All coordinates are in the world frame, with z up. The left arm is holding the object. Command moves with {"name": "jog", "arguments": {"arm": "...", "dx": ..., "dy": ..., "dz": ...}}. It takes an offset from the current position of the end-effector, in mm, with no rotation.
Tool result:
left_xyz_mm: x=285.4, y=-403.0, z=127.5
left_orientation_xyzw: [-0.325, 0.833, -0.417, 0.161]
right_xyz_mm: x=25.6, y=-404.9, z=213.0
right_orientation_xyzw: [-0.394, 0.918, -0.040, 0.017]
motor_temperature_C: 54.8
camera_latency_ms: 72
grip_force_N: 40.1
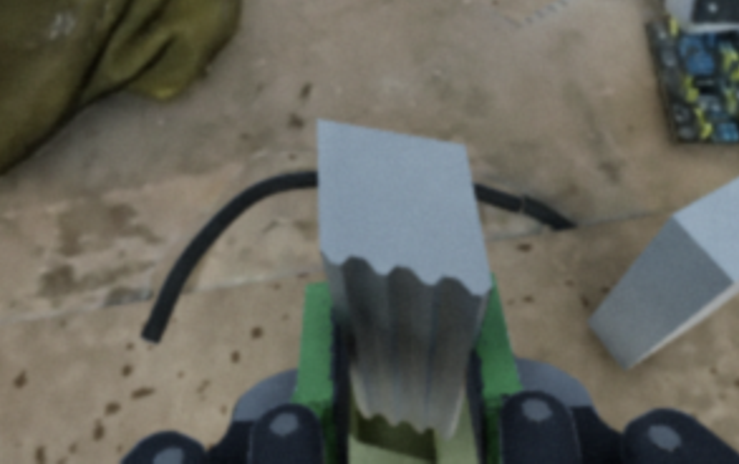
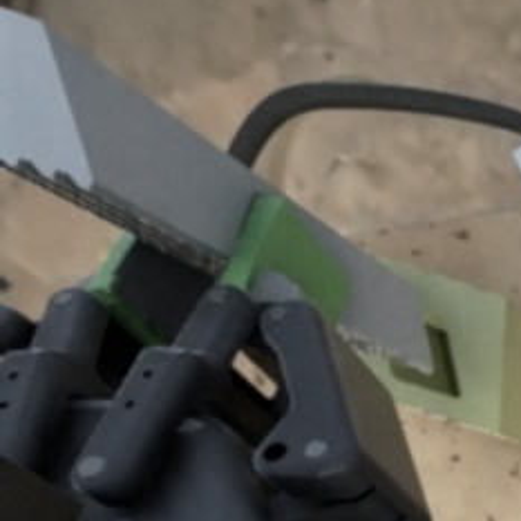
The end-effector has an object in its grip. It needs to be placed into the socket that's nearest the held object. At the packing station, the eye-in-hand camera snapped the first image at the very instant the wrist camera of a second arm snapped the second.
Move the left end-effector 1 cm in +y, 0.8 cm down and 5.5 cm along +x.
{"name": "jog", "arguments": {"arm": "left", "dx": 55.0, "dy": 10.0, "dz": -8.0}}
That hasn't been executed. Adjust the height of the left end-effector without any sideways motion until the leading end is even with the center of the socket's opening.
{"name": "jog", "arguments": {"arm": "left", "dx": 0.0, "dy": 0.0, "dz": -19.5}}
